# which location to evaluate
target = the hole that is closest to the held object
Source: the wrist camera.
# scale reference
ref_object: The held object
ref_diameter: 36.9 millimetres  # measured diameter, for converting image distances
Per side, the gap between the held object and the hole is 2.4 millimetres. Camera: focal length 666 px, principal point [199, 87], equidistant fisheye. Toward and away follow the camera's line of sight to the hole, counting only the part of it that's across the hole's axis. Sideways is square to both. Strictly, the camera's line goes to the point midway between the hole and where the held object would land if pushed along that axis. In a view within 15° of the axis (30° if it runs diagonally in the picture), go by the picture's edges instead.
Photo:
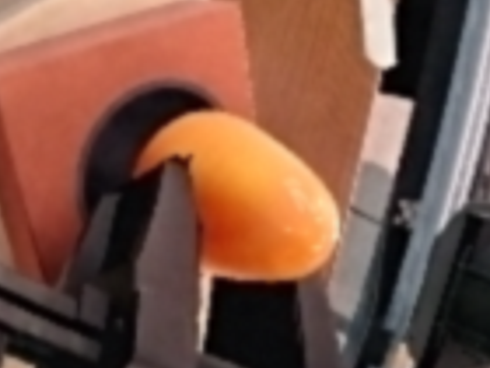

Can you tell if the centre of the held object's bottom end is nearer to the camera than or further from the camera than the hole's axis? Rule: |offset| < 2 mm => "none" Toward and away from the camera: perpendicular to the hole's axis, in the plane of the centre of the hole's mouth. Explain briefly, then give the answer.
Leading end at [199, 187], hole at [162, 174]
Gap along the axis ≈ 6.2 mm
Pushed straight in, it lands at [184, 180]
Its miss has a component of 22.9 px further from the camera
Scale that way ≈ 3.26 px/mm
Offset = 22.9 / 3.26 = 7.0 mm
=> Further
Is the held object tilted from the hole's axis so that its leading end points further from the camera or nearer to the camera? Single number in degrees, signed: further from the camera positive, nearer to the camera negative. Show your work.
If it were straight, the held object would be seen about 41° from end-on
It's seen about 32° from end-on
Its rear end leans 41 - 32 = 9° nearer to the camera, so its leading end points further from the camera
=> 9
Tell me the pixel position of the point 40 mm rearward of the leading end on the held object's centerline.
[304, 233]
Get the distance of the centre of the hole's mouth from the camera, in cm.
15.7 cm
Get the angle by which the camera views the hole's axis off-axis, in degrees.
38°
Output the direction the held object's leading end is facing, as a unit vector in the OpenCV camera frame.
[-0.49, -0.09, 0.87]
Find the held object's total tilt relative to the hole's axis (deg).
9°
